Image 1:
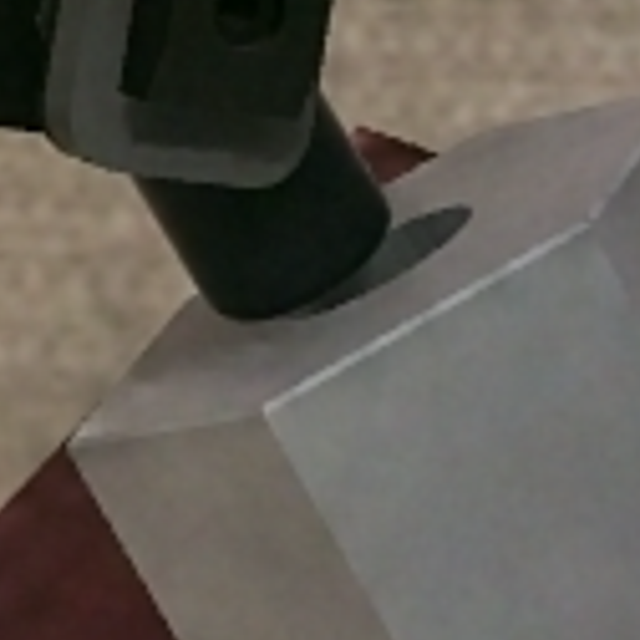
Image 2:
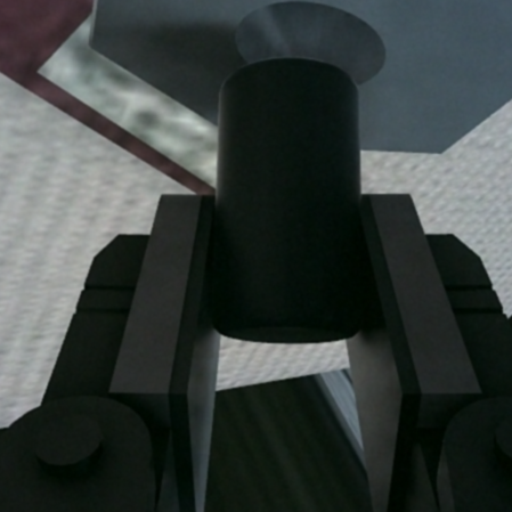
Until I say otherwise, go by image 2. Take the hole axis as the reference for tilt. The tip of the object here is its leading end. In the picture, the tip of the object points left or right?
left
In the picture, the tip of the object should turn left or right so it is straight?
right
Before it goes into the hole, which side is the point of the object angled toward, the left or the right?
It's angled toward the left.
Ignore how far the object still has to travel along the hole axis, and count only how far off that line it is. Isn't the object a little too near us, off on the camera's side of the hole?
No
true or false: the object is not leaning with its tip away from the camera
true
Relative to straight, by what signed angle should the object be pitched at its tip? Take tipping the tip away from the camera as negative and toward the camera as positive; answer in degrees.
-4°
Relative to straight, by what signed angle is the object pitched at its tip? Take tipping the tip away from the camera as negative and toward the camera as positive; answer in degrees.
+4°
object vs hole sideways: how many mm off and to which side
1.7 mm, left
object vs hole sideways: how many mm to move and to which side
1.7 mm, right
